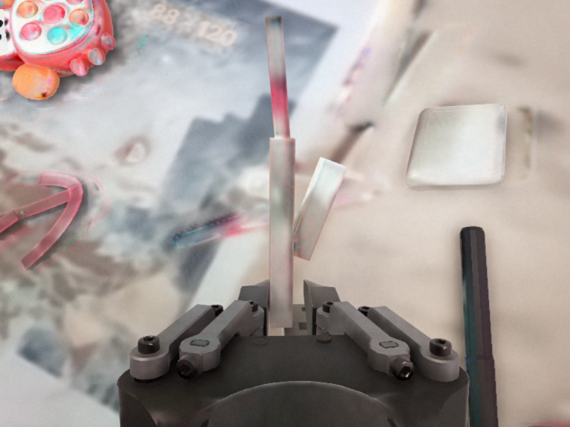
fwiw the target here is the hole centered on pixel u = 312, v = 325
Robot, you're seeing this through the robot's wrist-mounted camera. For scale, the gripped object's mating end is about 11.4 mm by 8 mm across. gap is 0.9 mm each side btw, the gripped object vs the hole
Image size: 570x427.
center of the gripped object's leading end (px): (280,324)
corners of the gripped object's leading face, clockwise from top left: (269,320), (290,319), (292,327), (270,328)
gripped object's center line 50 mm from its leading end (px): (279,228)
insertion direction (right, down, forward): [-0.01, 0.99, 0.12]
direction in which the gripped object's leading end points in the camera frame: [0.01, 0.97, 0.25]
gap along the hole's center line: 1 mm
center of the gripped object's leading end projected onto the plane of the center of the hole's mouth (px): (280,326)
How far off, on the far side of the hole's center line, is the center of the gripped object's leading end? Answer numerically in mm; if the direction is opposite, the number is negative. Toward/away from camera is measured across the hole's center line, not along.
-2
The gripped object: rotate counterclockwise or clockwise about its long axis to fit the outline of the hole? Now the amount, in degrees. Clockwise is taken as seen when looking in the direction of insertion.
clockwise, 4 degrees
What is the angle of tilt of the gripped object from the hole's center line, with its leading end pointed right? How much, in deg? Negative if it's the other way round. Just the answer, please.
1
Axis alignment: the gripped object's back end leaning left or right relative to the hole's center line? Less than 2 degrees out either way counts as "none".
none
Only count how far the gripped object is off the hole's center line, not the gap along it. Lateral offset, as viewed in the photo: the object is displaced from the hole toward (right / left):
Left
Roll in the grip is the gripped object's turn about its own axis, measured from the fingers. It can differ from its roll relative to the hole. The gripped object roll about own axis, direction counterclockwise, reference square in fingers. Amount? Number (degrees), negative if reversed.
5
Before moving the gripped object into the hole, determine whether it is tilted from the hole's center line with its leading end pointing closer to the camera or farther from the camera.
farther
